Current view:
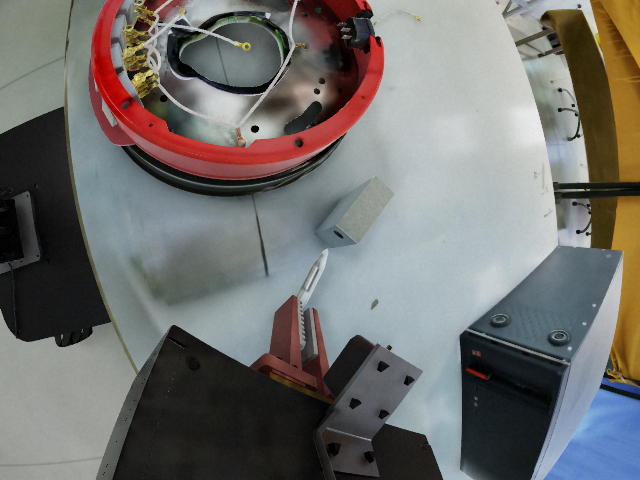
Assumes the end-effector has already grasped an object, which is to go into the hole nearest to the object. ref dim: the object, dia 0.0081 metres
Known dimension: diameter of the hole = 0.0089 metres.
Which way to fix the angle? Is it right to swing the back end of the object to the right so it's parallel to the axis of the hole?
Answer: no
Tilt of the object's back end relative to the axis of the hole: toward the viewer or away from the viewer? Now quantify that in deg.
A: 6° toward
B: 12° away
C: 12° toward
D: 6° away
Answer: C
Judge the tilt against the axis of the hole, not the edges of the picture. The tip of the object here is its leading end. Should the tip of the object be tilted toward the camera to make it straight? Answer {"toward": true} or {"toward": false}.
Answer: {"toward": true}
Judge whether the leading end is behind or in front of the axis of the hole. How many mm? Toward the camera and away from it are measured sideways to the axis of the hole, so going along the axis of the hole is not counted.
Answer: Unclear from this view: probably between 4.0 mm in front and 8.0 mm behind. A closer look or another angle would help.
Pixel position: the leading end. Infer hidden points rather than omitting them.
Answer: (327, 248)
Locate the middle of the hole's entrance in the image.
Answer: (338, 234)
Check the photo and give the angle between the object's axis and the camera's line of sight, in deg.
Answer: 67°
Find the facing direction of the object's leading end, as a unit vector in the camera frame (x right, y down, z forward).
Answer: [0.43, -0.81, 0.41]
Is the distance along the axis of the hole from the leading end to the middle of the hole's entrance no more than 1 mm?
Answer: no
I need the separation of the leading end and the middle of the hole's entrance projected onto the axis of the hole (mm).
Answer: 13.2 mm
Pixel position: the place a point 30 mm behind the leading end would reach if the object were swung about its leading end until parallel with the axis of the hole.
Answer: (301, 282)
